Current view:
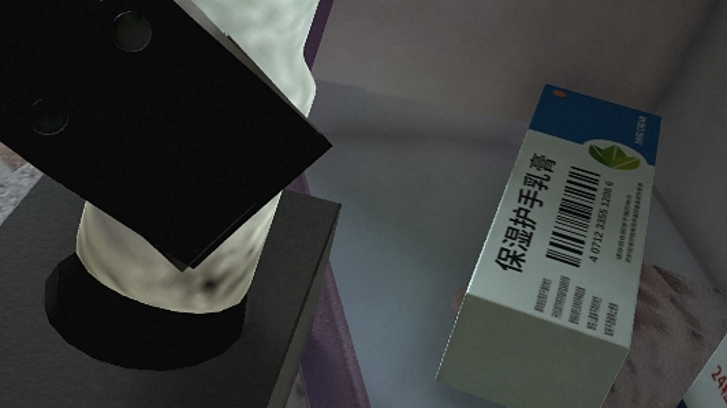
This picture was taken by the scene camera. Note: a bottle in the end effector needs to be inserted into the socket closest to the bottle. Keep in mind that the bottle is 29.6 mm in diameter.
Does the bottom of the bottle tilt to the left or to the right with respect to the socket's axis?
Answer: left
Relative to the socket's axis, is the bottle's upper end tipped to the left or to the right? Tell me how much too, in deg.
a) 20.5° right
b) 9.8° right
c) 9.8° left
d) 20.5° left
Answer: b
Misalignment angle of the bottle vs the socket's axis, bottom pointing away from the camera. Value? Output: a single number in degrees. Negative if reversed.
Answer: -15.6
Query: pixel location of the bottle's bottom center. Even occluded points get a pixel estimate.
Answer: [159, 276]
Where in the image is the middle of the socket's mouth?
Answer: [147, 299]
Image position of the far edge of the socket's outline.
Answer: [154, 238]
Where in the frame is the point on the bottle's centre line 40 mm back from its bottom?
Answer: [228, 45]
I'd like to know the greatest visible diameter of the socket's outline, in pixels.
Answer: 206 px
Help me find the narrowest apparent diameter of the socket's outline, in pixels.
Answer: 131 px
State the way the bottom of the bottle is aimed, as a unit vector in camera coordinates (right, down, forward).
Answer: [-0.29, 0.88, 0.38]
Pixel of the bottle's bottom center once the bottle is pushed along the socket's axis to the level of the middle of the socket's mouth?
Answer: [156, 301]
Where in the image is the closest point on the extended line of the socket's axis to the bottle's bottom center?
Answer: [149, 273]
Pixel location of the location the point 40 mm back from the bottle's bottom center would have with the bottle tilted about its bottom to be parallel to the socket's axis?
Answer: [183, 58]
